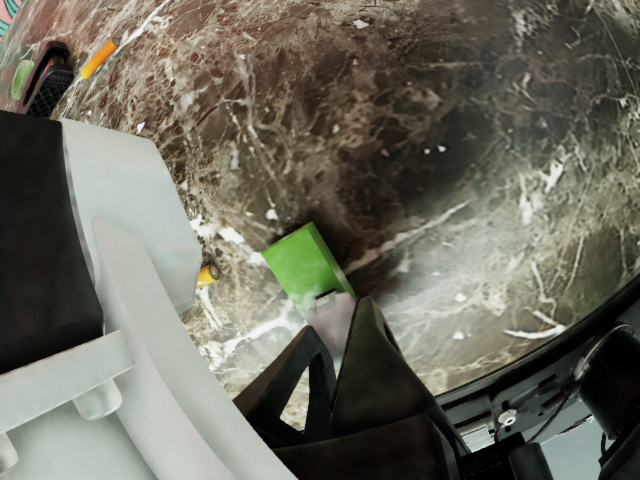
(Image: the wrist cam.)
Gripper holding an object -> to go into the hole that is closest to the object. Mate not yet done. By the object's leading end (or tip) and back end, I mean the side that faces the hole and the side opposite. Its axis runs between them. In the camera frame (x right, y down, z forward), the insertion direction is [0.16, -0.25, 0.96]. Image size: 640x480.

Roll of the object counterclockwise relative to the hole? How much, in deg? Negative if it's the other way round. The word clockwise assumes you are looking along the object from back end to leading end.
0
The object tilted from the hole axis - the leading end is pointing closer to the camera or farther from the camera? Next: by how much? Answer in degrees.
1° farther
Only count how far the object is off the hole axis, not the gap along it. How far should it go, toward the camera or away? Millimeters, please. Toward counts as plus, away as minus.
-3.0 mm
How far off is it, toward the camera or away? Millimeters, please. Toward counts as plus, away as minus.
+3.0 mm
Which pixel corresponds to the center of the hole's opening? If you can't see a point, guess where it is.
[327, 296]
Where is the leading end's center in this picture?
[327, 296]
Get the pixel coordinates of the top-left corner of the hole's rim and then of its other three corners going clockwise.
[315, 297], [334, 287], [339, 295], [319, 304]
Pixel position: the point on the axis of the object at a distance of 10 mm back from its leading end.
[324, 305]
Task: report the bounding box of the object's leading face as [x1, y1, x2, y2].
[317, 290, 338, 302]
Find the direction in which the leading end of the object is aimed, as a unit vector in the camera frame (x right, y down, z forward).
[0.16, -0.23, 0.96]
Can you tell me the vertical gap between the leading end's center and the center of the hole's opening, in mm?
5.9
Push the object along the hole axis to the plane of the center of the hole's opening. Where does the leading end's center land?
[329, 291]
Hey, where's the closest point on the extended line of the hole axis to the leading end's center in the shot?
[325, 301]
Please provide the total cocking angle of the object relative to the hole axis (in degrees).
1
